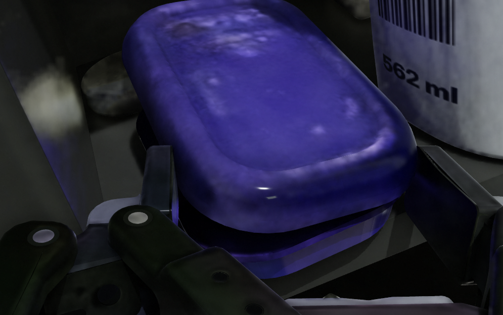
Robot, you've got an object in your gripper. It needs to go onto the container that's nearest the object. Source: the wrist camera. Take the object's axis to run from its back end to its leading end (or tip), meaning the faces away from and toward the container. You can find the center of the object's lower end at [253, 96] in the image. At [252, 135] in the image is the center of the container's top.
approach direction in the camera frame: [0.24, 0.81, 0.54]
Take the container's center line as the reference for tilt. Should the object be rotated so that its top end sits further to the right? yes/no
no
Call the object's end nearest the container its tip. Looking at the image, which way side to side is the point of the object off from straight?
Left
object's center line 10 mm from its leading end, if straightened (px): [247, 70]
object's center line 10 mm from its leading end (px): [255, 71]
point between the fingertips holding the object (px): [286, 162]
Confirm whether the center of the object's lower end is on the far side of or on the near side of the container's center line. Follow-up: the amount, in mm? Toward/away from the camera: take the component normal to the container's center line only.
near side, 4.0 mm
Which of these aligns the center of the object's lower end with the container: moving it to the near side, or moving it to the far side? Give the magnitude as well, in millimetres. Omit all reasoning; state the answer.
far side, 4.0 mm
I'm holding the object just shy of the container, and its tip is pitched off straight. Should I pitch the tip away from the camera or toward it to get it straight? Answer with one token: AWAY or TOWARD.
TOWARD
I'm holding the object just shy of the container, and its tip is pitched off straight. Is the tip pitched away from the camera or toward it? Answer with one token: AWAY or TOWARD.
AWAY
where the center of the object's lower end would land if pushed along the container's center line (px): [262, 139]
